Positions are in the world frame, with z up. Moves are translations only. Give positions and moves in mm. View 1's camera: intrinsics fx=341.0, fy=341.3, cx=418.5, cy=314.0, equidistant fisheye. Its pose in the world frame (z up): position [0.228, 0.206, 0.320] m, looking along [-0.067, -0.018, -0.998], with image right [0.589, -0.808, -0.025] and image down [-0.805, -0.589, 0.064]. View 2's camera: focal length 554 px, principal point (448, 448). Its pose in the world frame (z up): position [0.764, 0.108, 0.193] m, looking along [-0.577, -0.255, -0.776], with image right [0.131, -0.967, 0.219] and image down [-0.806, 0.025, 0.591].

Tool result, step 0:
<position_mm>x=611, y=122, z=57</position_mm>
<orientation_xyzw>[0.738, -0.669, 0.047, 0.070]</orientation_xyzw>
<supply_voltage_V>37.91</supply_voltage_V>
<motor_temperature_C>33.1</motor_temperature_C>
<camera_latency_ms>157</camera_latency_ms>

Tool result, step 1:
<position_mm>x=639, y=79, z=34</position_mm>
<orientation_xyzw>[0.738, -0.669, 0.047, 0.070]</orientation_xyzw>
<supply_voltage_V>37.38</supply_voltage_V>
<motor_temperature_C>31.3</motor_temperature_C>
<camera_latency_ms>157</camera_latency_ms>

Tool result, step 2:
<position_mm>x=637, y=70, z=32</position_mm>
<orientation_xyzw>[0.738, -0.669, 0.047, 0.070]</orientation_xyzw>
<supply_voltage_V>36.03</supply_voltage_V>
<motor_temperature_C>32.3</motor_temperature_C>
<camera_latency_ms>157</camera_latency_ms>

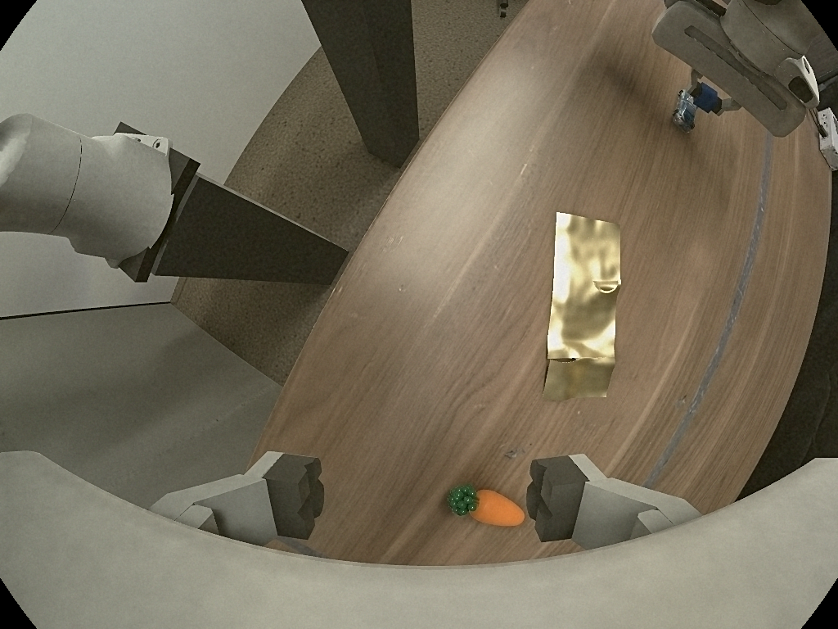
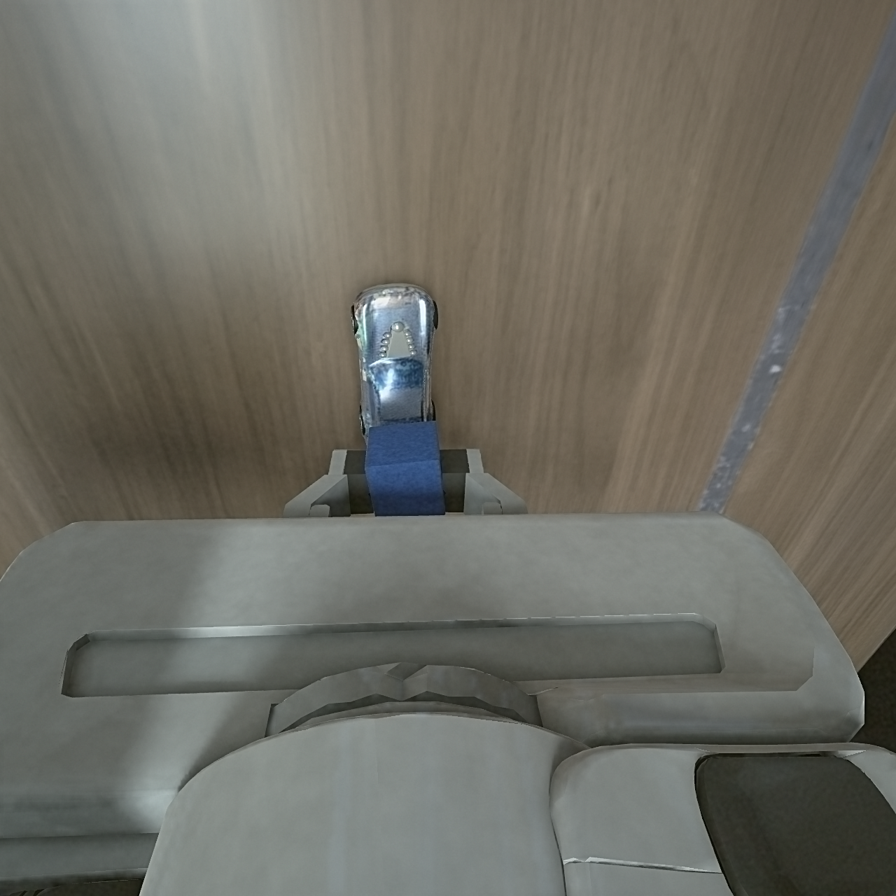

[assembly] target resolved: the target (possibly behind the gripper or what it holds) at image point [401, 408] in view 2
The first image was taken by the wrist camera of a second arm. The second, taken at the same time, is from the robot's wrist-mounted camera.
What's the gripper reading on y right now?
70 mm
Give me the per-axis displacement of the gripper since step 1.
x=-2, y=-9, z=-2
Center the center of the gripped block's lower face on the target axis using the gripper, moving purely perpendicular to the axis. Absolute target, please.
x=639, y=68, z=32
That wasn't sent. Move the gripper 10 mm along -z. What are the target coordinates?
x=637, y=70, z=22
